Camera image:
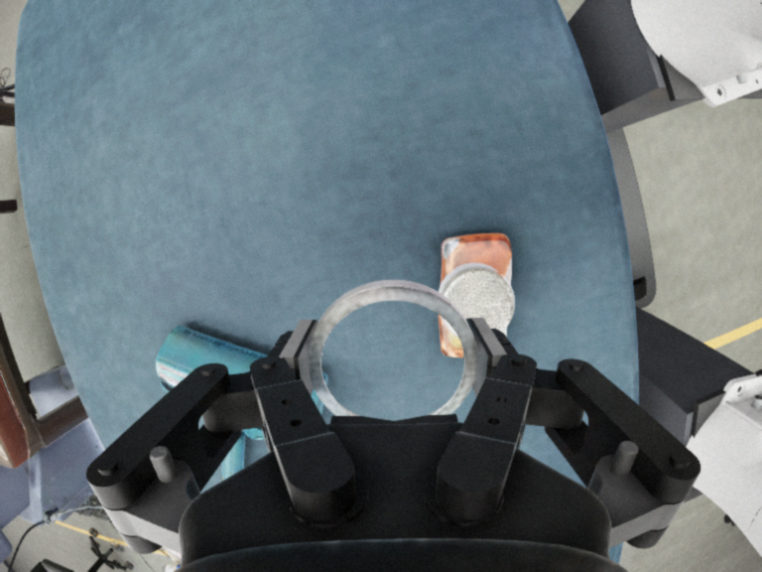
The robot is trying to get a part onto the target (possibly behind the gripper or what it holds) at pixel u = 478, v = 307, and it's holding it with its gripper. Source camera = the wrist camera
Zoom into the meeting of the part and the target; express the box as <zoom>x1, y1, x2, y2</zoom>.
<zoom>130, 170, 510, 550</zoom>
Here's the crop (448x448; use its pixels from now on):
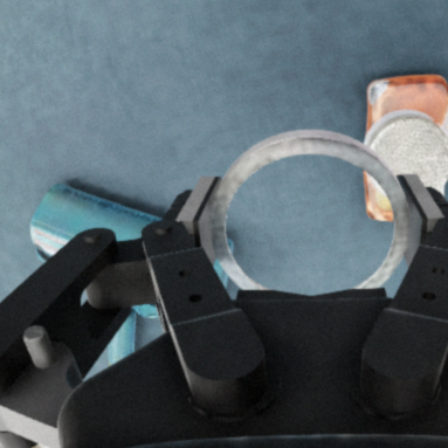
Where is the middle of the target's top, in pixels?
[410, 161]
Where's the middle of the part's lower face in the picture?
[309, 222]
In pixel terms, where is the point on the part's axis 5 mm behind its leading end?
[309, 230]
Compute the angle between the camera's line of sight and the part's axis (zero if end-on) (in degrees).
27.9°
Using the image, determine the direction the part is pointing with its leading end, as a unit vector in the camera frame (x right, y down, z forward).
[0.02, -0.29, 0.96]
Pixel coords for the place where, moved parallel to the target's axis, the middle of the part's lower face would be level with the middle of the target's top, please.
[328, 135]
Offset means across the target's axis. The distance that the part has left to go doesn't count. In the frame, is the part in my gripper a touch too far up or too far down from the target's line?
up
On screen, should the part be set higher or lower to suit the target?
lower
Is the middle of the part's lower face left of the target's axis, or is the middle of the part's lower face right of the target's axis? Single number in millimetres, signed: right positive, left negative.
-52.4
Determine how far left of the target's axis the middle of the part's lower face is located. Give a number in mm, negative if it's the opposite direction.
52.4
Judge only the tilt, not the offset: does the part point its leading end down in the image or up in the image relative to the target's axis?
up
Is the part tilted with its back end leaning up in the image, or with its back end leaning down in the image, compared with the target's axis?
down
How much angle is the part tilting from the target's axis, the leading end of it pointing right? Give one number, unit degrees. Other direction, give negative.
-5.2
